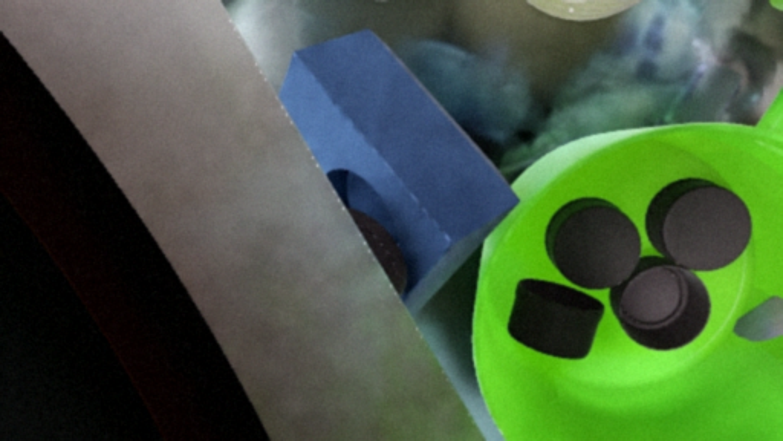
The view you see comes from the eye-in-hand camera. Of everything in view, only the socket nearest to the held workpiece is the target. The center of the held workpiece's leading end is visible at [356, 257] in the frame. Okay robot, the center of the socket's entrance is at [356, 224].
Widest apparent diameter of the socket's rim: 118 px
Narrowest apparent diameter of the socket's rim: 66 px
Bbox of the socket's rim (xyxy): [317, 168, 398, 277]
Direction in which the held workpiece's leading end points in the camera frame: [0.50, -0.50, 0.71]
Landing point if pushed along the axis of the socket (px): [371, 247]
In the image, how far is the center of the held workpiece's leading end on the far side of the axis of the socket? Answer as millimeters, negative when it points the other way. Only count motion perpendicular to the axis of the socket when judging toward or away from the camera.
-1.2
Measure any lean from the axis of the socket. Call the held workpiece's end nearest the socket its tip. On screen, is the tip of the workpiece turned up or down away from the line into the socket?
up
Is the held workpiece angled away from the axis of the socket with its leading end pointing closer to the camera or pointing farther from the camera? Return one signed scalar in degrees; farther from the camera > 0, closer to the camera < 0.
9.7
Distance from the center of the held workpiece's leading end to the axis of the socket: 8.3 mm
